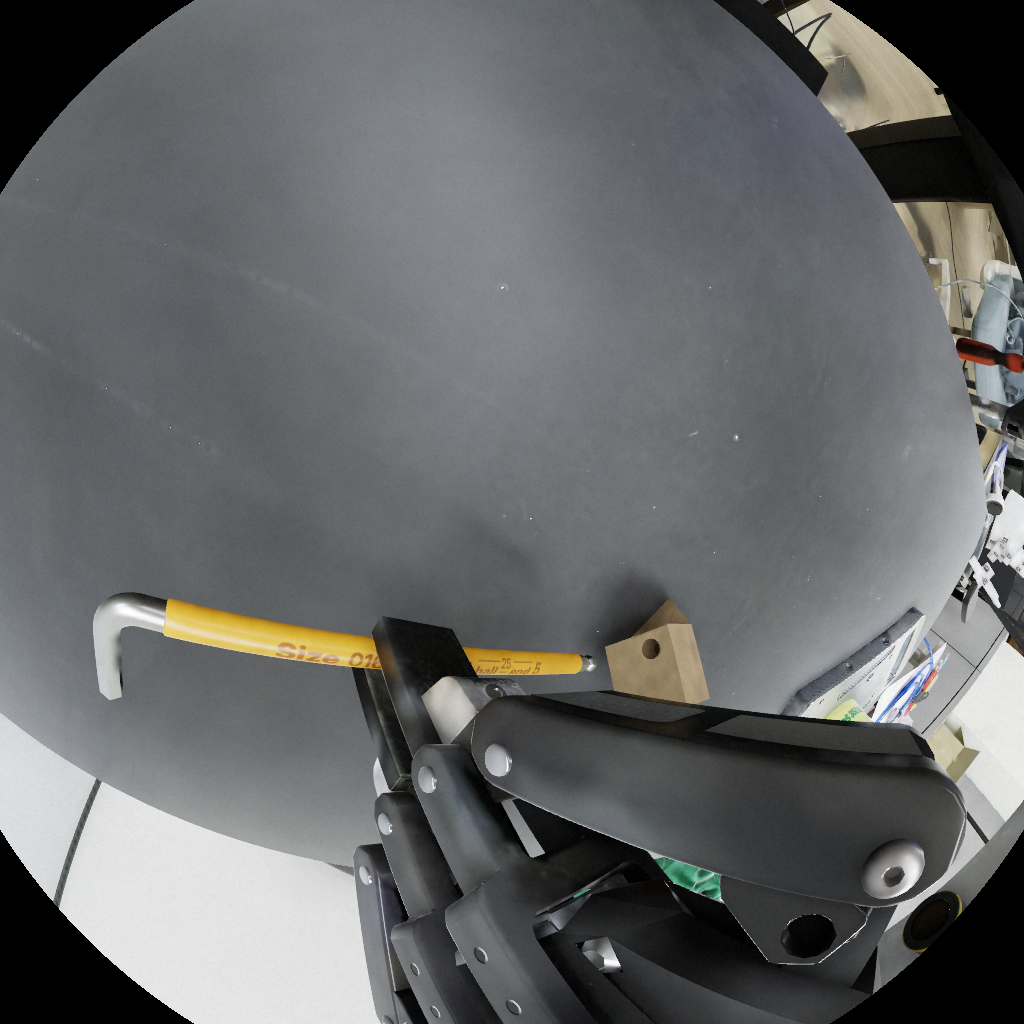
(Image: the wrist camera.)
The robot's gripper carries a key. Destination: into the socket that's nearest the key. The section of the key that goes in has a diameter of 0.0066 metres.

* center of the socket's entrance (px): [650, 648]
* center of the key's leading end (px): [591, 663]
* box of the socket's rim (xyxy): [641, 638, 659, 659]
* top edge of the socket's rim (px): [650, 638]
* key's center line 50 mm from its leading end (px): [498, 662]
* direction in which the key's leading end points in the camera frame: [0.70, 0.27, 0.66]
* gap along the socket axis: 31 mm
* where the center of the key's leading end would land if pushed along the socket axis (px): [634, 659]

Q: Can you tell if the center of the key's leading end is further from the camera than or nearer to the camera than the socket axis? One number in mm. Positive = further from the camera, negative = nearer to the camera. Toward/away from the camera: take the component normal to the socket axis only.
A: 9

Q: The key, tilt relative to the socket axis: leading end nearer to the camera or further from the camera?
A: further

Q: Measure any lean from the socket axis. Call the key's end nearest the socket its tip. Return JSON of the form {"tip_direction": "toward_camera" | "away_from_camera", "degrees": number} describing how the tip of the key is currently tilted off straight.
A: {"tip_direction": "away_from_camera", "degrees": 5}

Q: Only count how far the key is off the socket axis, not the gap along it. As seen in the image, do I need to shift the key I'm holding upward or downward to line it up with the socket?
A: upward

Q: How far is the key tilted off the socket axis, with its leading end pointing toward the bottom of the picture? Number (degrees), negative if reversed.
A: 2

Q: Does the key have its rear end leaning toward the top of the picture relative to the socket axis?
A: yes
